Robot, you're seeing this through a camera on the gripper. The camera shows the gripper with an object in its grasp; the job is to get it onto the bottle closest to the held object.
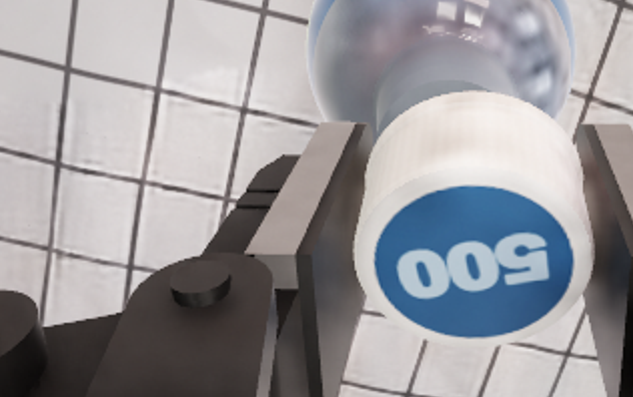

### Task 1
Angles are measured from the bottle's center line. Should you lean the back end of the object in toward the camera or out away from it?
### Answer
toward
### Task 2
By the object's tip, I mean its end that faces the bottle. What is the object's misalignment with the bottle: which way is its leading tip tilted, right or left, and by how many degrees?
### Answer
Right, 4 degrees
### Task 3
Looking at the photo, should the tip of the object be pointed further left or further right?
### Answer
It should be pointed further left.
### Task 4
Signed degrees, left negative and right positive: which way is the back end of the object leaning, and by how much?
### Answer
-4°
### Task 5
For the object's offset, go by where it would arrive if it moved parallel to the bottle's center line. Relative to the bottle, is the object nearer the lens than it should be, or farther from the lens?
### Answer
Nearer
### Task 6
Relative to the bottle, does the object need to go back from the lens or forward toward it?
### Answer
Back from the lens, 2.7 mm.
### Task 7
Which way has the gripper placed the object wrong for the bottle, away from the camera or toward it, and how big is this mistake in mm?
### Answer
Toward the camera, 2.7 mm.
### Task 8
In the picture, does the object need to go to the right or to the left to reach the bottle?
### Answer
It needs to go to the left.
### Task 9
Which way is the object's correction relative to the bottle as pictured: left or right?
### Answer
Left
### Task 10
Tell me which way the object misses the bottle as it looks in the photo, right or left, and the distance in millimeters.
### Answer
Right, 3.3 millimeters
